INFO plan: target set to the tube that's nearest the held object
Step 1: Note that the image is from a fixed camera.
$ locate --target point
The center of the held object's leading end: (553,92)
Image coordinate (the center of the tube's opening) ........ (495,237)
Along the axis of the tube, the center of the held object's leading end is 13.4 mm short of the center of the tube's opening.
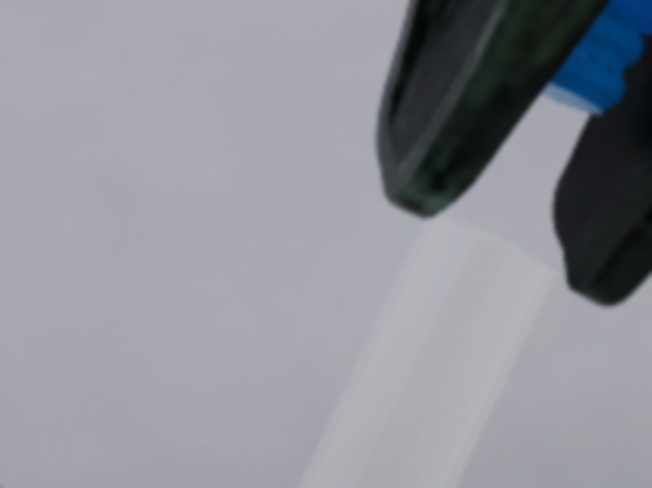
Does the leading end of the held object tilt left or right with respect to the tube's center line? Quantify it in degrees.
2° right

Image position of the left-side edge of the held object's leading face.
(494,66)

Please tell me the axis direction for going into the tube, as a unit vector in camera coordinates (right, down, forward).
[-0.42, 0.90, -0.11]

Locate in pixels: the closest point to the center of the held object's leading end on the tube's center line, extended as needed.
(562,94)

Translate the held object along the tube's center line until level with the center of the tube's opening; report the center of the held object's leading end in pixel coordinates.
(486,233)
